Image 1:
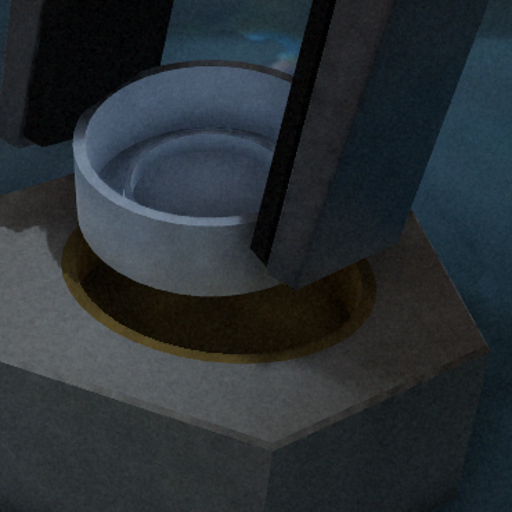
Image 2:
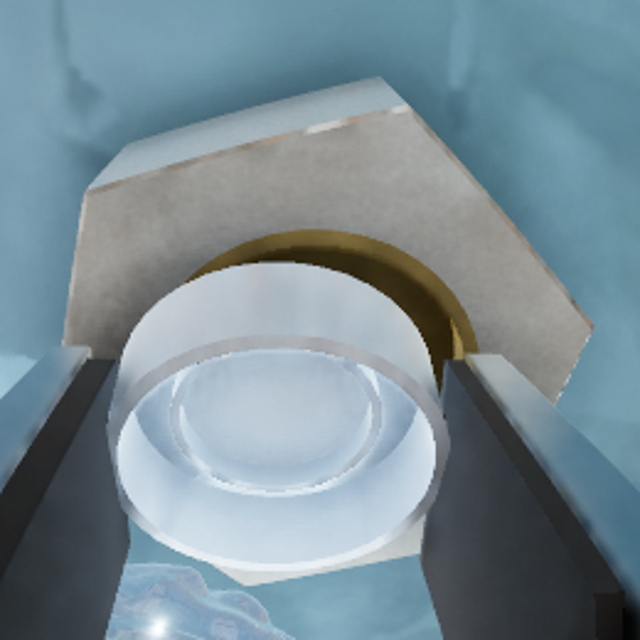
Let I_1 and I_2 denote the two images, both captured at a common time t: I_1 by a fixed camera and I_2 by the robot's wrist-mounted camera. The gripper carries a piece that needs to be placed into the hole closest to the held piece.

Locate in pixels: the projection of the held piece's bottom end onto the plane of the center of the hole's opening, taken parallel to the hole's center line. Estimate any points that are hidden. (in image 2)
[276, 367]

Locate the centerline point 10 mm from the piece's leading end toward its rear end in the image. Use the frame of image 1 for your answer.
[209, 150]

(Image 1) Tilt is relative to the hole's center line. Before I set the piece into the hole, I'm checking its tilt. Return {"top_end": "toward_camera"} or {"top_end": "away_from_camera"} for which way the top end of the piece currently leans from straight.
{"top_end": "toward_camera"}

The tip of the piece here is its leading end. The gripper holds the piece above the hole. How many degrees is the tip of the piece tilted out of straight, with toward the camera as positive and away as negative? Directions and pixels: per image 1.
-9.5°

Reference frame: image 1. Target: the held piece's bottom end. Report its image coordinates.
[209, 211]

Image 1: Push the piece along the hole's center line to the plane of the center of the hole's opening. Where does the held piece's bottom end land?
[205, 245]

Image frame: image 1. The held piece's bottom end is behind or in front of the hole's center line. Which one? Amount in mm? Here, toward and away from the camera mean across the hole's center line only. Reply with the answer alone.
5.2 mm behind

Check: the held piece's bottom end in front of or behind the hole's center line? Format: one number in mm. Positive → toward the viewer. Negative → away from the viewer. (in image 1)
-5.2

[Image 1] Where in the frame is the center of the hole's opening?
[217, 268]

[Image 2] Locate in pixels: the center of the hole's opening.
[313, 392]

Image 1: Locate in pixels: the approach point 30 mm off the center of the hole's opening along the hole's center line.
[242, 55]

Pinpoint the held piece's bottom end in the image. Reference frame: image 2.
[275, 390]

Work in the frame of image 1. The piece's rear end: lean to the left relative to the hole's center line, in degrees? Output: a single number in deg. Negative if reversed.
+4.6

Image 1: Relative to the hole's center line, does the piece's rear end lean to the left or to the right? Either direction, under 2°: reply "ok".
left
